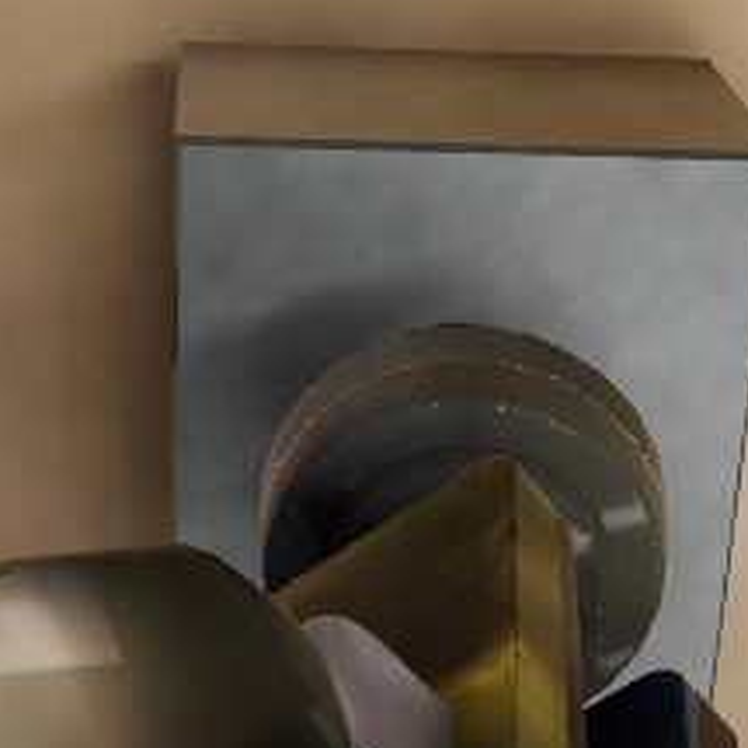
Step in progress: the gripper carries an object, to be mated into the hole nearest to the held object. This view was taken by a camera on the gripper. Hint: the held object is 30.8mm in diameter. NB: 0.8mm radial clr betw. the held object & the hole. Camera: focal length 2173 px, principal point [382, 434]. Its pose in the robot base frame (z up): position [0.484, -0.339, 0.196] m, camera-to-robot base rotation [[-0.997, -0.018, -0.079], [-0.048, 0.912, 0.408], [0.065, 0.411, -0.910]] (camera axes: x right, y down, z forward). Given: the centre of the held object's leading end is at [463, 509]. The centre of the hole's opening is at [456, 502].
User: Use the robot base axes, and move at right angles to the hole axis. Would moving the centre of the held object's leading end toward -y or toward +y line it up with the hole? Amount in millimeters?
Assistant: 7.5 mm +y
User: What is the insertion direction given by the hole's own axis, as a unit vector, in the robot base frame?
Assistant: [0.00, 0.00, -1.00]
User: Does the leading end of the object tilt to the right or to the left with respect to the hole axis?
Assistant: right
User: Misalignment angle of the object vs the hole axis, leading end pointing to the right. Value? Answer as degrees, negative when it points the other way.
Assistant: 6
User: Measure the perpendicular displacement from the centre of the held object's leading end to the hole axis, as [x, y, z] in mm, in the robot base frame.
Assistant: [-1.5, 7.5, 0.0]
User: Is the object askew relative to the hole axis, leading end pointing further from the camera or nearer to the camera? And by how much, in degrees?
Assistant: 2° nearer
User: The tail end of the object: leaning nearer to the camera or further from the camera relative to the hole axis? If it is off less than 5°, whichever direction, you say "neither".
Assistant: neither
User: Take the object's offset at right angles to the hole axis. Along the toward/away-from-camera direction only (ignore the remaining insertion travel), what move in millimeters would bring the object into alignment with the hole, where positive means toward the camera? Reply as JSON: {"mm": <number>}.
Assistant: {"mm": -7.6}
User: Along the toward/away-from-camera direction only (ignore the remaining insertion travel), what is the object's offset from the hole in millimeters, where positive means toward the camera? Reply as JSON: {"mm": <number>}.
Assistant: {"mm": 7.6}
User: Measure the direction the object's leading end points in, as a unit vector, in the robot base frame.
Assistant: [-0.09, -0.07, -0.99]
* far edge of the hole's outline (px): [491, 663]
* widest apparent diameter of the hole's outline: 383 px
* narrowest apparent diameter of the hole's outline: 341 px
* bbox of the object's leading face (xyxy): [262, 325, 666, 677]
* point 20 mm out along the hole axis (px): [481, 616]
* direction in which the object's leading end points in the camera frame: [0.03, -0.47, 0.88]
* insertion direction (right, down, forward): [-0.06, -0.41, 0.91]
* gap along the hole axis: 16.6 mm
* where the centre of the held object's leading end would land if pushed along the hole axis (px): [443, 421]
